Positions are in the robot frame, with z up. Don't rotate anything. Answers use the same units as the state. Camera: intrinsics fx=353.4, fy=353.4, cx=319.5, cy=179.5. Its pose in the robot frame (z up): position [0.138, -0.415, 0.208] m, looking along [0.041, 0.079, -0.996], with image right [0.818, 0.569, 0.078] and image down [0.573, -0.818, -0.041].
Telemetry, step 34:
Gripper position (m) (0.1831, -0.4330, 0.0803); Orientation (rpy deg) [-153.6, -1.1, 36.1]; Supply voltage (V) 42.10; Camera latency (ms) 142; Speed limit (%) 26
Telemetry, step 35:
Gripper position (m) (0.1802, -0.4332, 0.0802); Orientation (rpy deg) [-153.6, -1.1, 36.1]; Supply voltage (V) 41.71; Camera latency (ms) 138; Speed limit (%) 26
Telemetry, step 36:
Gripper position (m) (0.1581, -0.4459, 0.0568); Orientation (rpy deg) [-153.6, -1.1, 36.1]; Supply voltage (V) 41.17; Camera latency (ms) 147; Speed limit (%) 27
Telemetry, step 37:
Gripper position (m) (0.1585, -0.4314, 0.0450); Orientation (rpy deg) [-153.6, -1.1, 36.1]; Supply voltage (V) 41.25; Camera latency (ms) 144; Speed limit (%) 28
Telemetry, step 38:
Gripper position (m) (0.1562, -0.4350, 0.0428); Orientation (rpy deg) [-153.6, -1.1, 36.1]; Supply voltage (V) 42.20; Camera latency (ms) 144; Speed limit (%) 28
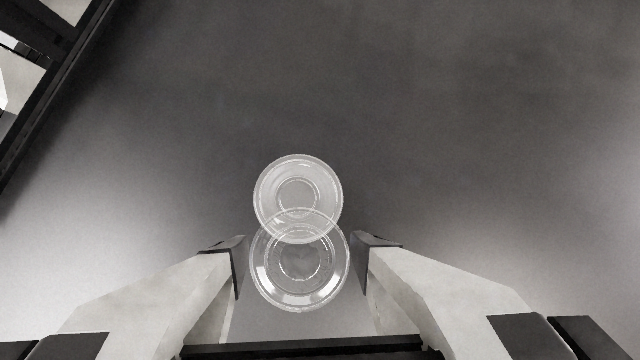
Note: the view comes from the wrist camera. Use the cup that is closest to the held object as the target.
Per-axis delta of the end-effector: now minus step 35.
(-0.0240, -0.0018, -0.0374)

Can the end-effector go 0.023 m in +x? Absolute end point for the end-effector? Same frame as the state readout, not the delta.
(0.1792, -0.4350, 0.0428)

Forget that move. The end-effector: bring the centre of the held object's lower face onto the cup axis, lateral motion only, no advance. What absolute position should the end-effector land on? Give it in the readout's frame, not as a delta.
(0.1399, -0.4124, 0.0428)
